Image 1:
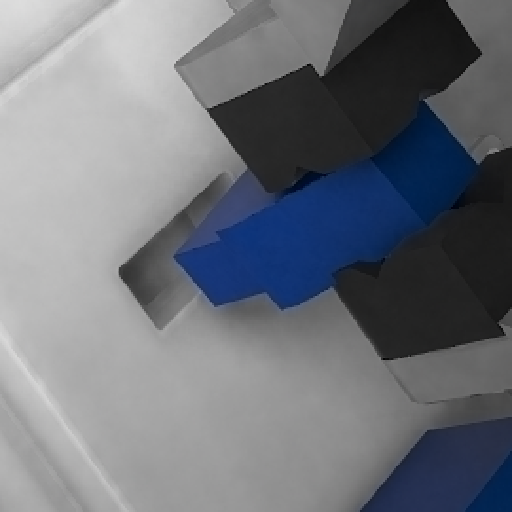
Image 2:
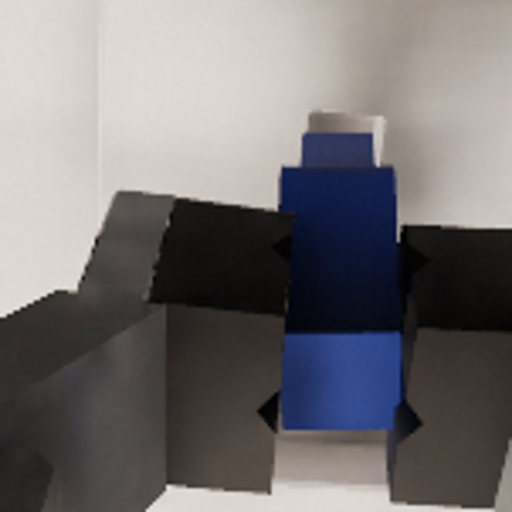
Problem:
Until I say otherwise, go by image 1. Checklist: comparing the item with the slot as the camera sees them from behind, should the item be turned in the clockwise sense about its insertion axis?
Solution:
Yes

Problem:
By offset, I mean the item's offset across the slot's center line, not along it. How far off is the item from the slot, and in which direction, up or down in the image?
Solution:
1 mm up

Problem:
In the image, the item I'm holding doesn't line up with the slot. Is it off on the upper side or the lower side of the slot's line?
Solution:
upper

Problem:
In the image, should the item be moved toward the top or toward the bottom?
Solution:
Bottom

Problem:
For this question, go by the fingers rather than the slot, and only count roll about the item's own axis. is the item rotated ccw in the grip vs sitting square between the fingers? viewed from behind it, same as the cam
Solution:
yes

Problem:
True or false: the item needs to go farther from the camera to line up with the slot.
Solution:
False

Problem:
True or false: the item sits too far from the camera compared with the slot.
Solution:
True

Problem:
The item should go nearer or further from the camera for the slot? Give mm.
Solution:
Nearer, 1 mm.
